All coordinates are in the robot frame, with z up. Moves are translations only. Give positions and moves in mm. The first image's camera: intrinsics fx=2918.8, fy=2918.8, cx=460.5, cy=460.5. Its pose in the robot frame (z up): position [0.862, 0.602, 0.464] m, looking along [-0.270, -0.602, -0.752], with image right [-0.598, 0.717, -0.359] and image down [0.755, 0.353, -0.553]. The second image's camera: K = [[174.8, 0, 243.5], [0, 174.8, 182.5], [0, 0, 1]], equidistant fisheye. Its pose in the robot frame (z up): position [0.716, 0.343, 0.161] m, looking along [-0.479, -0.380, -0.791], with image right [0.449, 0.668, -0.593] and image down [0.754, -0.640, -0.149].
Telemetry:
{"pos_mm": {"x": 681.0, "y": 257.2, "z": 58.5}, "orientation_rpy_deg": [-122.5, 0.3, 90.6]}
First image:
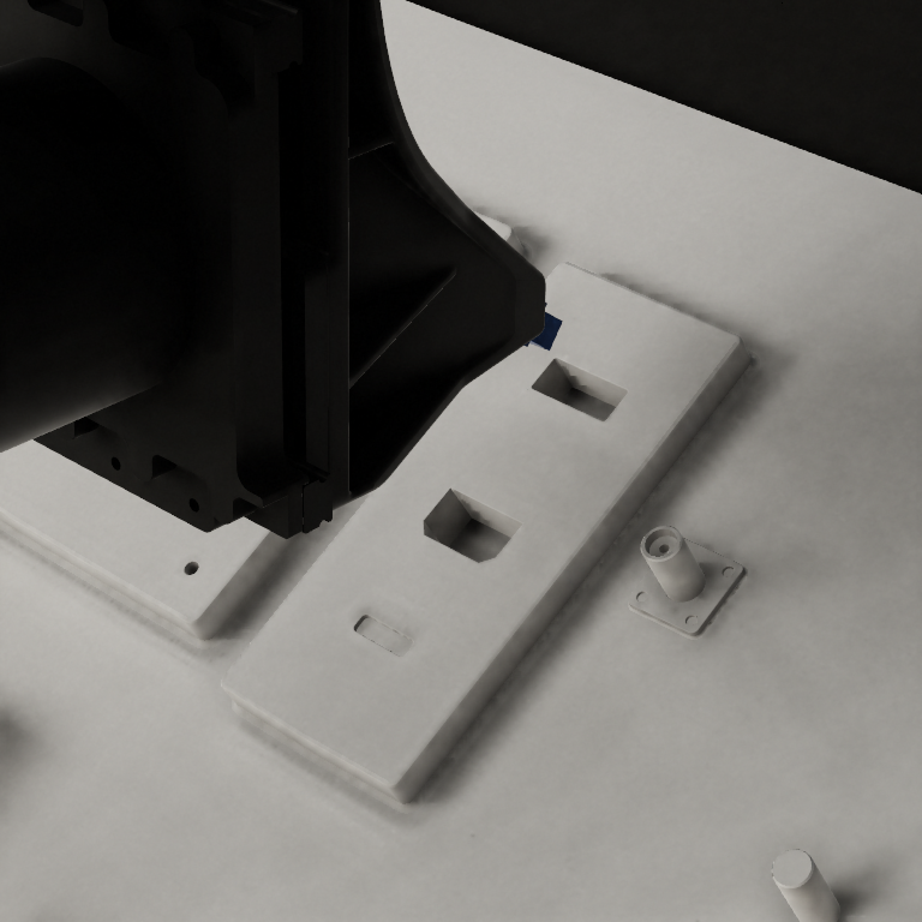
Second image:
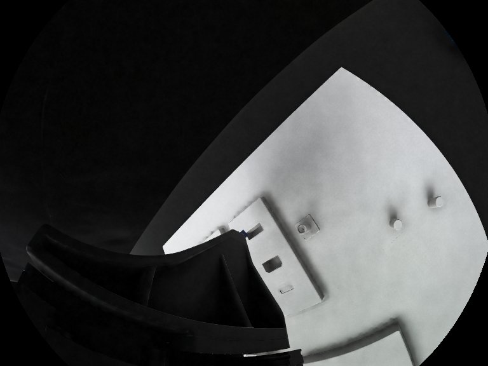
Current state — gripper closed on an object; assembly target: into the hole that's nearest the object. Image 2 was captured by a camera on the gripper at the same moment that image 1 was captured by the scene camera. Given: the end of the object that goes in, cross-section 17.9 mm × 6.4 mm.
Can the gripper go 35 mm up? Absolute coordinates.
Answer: {"x": 681.0, "y": 257.2, "z": 93.5}
